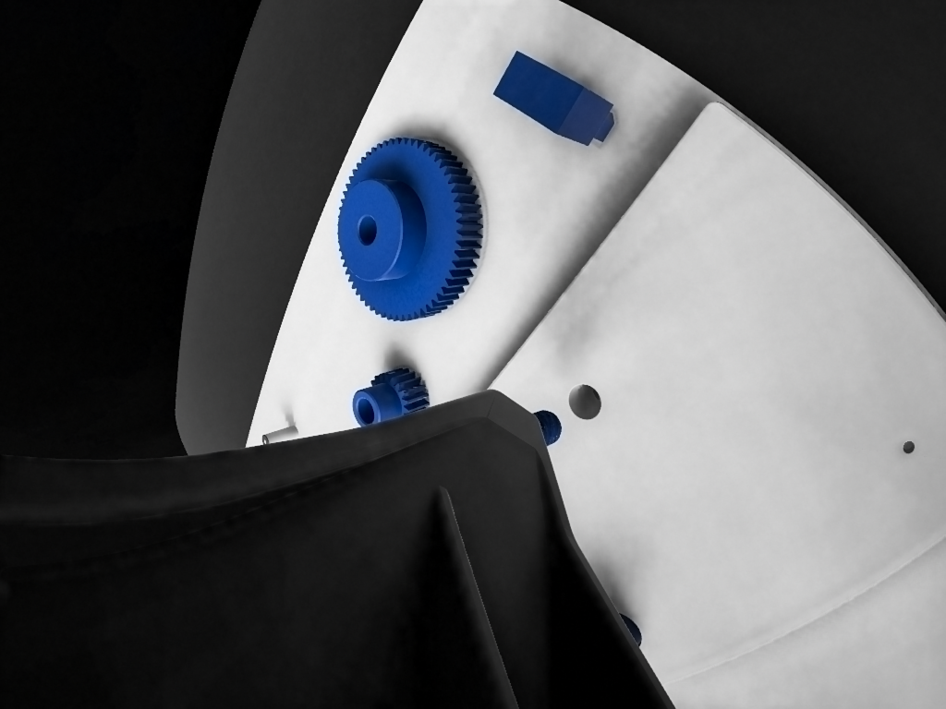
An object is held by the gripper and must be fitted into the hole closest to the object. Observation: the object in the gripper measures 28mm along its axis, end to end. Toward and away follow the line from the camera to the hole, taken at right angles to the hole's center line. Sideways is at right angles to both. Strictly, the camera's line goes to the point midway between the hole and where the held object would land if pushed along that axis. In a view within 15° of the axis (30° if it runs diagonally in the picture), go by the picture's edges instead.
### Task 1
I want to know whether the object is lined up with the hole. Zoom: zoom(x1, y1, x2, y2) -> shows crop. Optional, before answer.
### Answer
zoom(510, 360, 620, 470)
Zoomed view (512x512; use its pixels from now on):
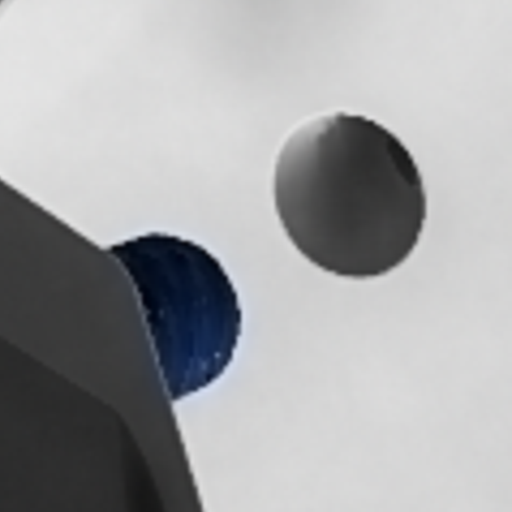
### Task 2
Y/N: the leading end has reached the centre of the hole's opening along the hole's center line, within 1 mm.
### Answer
No
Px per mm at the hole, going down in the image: 18.5
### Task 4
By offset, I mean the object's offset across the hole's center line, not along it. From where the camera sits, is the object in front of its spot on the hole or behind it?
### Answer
behind
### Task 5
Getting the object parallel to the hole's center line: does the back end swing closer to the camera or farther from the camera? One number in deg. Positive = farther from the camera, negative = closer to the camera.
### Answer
13
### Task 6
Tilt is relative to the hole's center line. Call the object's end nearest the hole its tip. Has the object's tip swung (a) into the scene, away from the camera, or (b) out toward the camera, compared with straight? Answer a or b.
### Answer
a
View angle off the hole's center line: 31 degrees
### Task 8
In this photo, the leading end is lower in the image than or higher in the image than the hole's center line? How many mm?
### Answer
0 mm
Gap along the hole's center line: 15 mm
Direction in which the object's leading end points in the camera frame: [0.51, -0.02, 0.86]
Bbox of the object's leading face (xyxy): [88, 232, 241, 395]
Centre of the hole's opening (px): (346, 196)
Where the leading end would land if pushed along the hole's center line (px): (305, 230)
